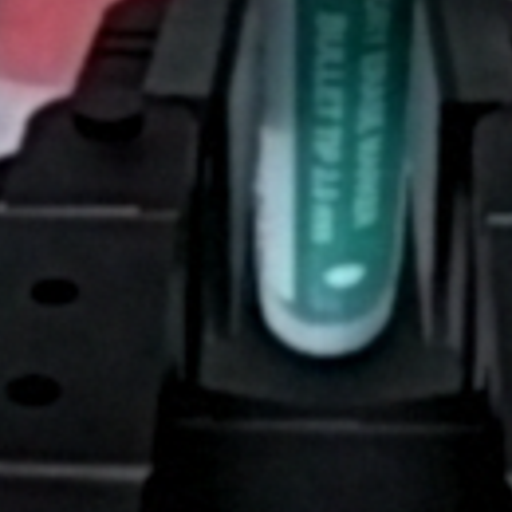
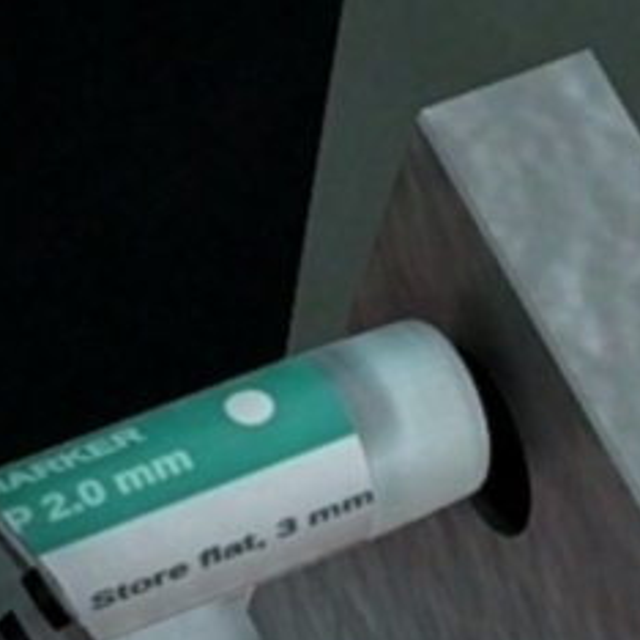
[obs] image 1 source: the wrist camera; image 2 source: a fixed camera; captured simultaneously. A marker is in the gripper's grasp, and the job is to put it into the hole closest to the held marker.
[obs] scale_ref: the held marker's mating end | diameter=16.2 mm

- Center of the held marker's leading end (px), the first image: (326, 304)
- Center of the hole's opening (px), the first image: (313, 282)
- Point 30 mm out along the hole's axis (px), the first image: (317, 137)
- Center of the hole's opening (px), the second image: (479, 440)
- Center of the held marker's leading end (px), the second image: (451, 401)
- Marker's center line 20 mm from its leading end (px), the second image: (239, 483)
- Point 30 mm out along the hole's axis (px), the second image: (162, 562)
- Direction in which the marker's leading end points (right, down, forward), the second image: [0.87, -0.34, 0.36]
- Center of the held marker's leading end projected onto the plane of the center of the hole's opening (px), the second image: (476, 392)
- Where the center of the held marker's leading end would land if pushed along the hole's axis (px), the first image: (325, 314)

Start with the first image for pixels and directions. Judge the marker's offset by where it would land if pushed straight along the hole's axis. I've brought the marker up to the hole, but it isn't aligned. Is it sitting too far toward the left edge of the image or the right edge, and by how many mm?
The right edge, 2 mm

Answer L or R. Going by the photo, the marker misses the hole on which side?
R

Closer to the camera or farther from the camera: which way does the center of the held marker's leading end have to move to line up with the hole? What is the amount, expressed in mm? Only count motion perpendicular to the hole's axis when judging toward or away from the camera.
5 mm farther
